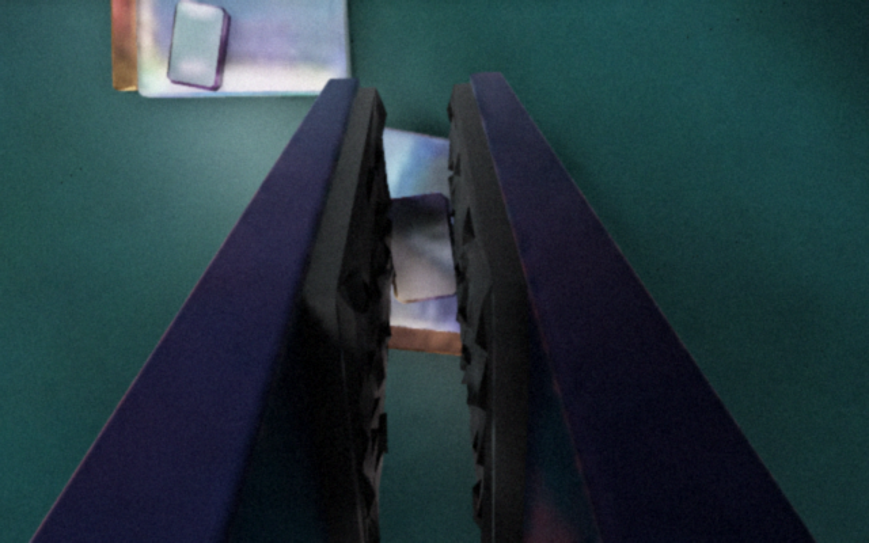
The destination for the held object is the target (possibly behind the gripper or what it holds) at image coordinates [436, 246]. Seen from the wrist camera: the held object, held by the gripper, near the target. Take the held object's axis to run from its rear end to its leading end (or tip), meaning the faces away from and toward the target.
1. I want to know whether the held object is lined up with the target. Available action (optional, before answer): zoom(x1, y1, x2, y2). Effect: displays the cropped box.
zoom(230, 0, 660, 430)
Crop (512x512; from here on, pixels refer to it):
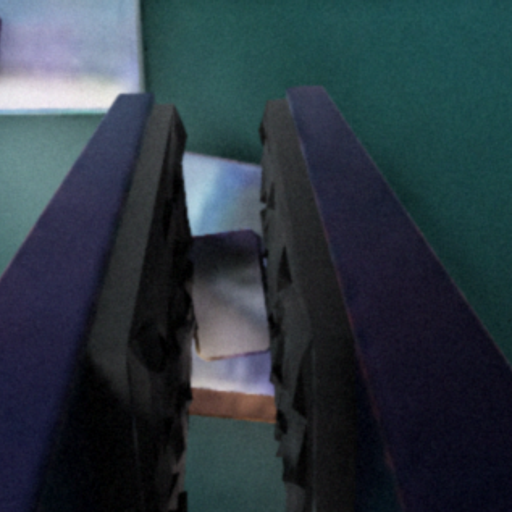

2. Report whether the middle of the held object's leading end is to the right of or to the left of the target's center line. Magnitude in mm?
2 mm left

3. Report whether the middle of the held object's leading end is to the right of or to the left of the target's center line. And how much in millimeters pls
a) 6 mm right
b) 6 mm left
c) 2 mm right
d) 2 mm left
d

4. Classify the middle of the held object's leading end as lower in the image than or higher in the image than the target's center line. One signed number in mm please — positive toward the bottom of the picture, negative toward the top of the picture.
-3

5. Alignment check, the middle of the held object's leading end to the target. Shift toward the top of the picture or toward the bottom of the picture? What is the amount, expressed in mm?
3 mm down
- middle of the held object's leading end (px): (228, 293)
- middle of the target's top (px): (246, 293)
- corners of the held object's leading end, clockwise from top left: (180, 237), (258, 226), (275, 348), (198, 359)
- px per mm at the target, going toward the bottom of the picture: 6.8
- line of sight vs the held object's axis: 6°

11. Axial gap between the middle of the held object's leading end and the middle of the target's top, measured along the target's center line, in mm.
Can't tell exactly when looking along the axis: about 23 to 37 mm. A look from the side would settle it.
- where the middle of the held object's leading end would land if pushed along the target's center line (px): (231, 272)
